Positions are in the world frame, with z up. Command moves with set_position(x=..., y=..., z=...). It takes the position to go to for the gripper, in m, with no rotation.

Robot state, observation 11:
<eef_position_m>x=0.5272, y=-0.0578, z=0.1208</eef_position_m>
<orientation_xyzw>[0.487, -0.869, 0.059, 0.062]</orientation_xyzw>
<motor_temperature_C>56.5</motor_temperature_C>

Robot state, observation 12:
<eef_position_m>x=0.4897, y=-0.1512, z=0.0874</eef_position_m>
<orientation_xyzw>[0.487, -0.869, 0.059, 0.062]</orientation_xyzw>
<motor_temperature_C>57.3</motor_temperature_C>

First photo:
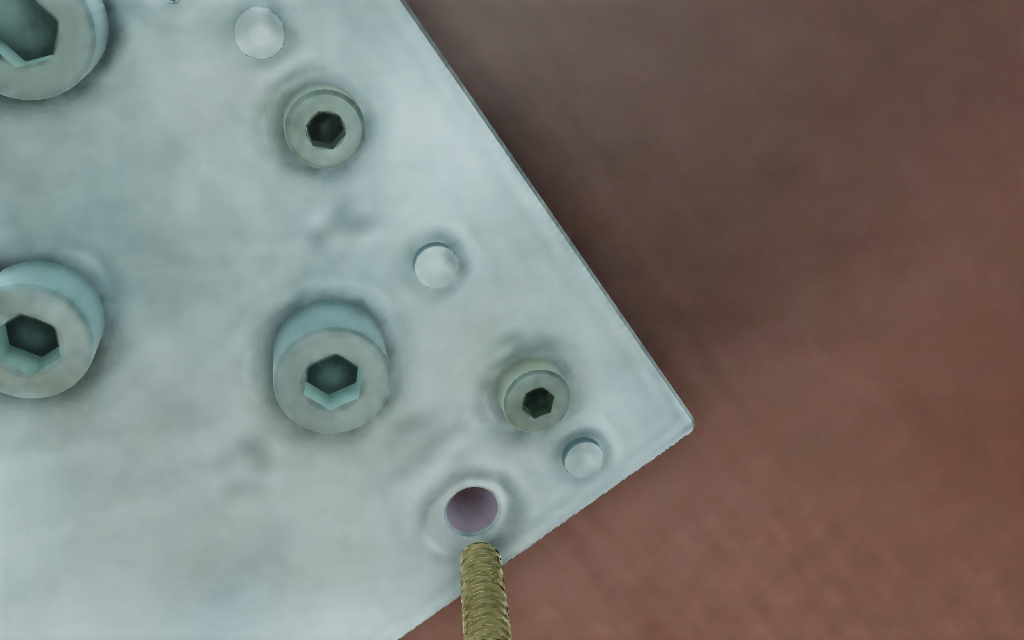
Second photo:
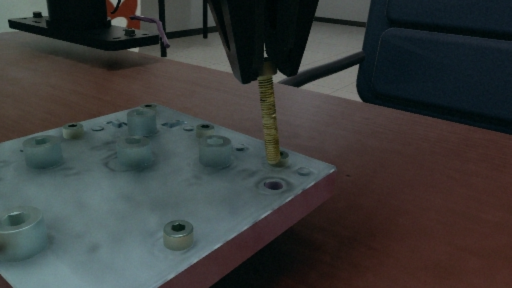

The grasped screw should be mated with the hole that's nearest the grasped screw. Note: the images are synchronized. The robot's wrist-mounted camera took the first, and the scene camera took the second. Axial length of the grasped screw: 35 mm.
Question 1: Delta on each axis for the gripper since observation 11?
x=-0.0375, y=-0.0934, z=-0.0334
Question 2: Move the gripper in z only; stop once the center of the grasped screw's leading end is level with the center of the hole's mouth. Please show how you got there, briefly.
Now at x=0.4897, y=-0.1512, z=0.0874
Move by x=0.0000, y=0.0000, z=-0.0092
x: 0.4897 + 0.0000 = 0.4897
y: -0.1512 + 0.0000 = -0.1512
z: 0.0874 - 0.0092 = 0.0782
=> set_position(x=0.4897, y=-0.1512, z=0.0782)
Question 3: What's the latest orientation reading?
[0.487, -0.869, 0.059, 0.062]
